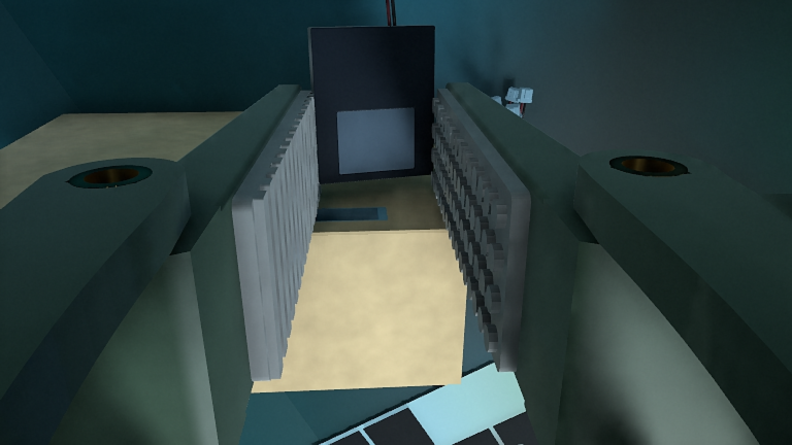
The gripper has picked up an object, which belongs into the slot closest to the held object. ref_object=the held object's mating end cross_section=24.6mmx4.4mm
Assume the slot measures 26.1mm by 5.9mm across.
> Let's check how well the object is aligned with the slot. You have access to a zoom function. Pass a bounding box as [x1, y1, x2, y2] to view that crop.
[140, 0, 510, 370]
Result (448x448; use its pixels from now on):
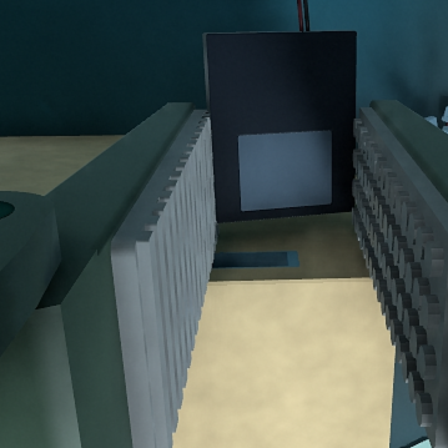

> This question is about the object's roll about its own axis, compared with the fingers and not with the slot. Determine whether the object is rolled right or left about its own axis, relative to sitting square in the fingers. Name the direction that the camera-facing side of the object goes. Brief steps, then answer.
Across its leading end, its midline runs from (214, 220) to (350, 208)
Square in the fingers, that would run from (214, 215) to (354, 212)
So it's rolled about 13° right
Answer: Right

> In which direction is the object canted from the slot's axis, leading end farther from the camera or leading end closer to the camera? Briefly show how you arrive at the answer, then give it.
If it were straight, the object would be seen about 70° from end-on
It's seen about 74° from end-on
Its rear end leans 74 - 70 = 4° farther from the camera, so its leading end points closer to the camera
Answer: Closer

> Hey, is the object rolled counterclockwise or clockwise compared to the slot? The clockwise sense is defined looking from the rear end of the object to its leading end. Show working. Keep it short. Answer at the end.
Across its leading end, its midline runs from (214, 220) to (350, 208)
Matched to the slot, that would run from (214, 216) to (354, 212)
So it's rolled about 12° counterclockwise
Answer: Counterclockwise

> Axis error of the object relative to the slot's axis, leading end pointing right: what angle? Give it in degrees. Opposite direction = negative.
0

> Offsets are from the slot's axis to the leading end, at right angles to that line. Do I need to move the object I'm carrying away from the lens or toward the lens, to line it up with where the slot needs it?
I need to move it toward the lens.

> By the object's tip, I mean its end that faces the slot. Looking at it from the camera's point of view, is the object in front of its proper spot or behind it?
behind

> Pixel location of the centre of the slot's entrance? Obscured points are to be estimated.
(212, 260)

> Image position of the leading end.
(284, 214)

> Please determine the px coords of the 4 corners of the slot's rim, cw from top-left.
(136, 255), (288, 251), (290, 266), (131, 270)

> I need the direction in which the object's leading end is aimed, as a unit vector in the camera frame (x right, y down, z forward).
[0.01, 0.94, 0.34]

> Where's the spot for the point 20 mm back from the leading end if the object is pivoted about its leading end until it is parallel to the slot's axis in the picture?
(283, 99)

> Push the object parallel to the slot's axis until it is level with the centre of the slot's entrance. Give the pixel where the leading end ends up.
(284, 243)

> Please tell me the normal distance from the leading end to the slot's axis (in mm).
14.4
